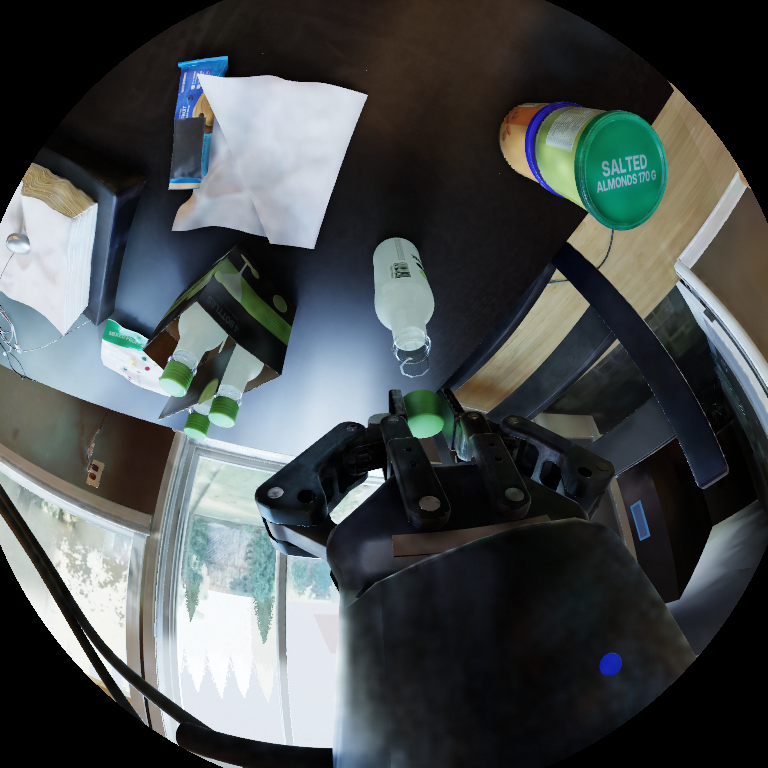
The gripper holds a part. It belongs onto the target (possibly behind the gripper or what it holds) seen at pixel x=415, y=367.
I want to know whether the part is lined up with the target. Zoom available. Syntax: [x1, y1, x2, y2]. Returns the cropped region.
[370, 330, 500, 460]
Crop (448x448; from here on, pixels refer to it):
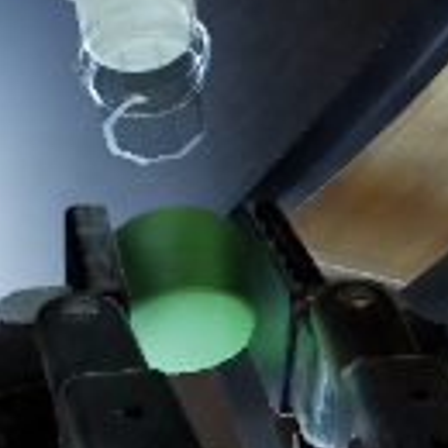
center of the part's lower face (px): (172, 252)
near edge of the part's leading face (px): (164, 204)
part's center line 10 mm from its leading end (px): (179, 297)
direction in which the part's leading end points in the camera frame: [-0.04, -0.72, 0.70]
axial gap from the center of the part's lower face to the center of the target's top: 26.0 mm
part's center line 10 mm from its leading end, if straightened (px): (179, 300)
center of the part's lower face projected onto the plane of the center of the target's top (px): (155, 140)

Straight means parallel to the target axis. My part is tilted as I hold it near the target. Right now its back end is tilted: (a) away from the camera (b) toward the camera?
b

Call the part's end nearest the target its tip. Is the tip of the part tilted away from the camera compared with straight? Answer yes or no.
yes

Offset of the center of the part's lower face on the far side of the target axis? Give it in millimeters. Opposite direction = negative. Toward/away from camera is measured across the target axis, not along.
3.3

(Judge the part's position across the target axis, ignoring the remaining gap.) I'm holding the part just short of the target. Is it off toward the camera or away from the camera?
It's off away from the camera.
